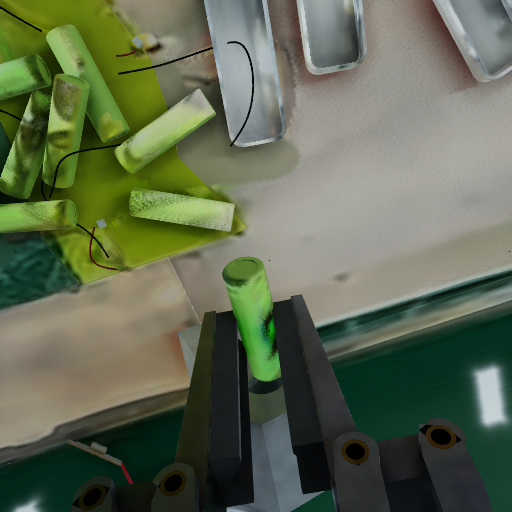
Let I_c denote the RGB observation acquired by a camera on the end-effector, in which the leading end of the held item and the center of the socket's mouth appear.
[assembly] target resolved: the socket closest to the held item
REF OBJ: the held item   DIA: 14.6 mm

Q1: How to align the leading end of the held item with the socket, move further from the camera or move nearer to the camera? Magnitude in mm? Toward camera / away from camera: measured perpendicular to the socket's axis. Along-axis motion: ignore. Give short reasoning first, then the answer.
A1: Leading end at (268,367), socket at (265,383)
Gap along the axis ≈ 4.0 mm
Pushed straight in, it lands at (270,376)
Its miss has a component of 5.6 px further from the camera
Scale that way ≈ 1.31 px/mm
Offset = 5.6 / 1.31 = 4.3 mm
So: Nearer, 4.3 mm

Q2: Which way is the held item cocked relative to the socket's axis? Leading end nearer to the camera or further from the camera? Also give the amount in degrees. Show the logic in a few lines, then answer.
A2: If it were straight, the held item would be seen about 61° from end-on
It's seen about 40° from end-on
Its back end leans 61 - 40 = 21° nearer to the camera, so its leading end points further from the camera
So: Further, 21°

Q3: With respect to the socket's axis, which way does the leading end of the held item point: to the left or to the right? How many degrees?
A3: Right, 2°

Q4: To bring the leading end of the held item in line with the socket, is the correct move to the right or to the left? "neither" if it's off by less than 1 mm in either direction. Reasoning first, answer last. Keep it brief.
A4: Leading end at (268,367), socket at (265,383)
Gap along the axis ≈ 4.0 mm
Pushed straight in, it lands at (270,376)
Its miss has a component of 6.8 px to the right
Scale that way ≈ 2.47 px/mm
Offset = 6.8 / 2.47 = 2.8 mm
So: Left
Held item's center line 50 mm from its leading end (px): (244,273)
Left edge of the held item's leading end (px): (251,371)
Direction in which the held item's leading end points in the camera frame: [0.19, 0.79, 0.58]
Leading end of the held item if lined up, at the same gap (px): (263,374)
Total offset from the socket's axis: 5.1 mm
